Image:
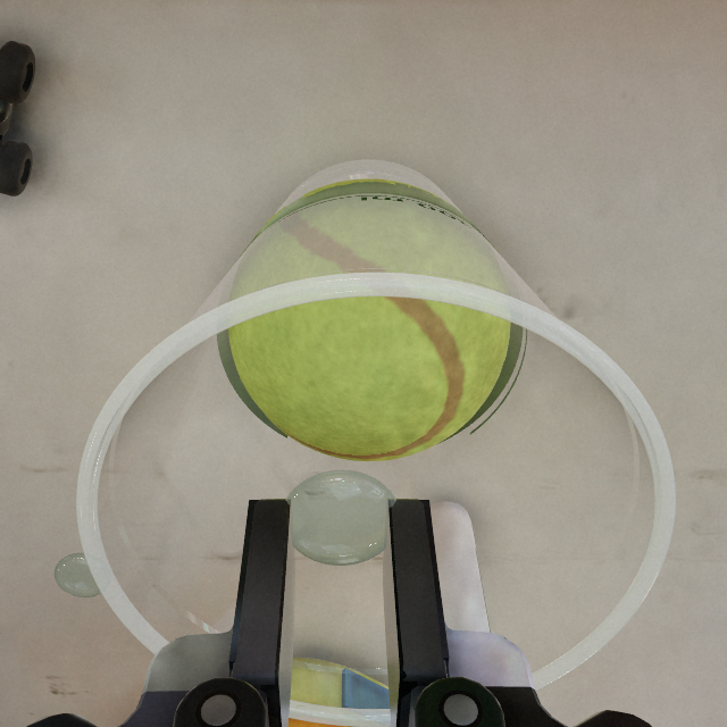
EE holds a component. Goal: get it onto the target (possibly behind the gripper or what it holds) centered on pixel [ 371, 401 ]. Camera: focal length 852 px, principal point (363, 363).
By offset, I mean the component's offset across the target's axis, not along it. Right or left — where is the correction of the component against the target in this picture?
Right

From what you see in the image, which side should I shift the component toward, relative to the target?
The right

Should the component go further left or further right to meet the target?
right

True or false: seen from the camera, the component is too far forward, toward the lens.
False

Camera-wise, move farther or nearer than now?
Nearer
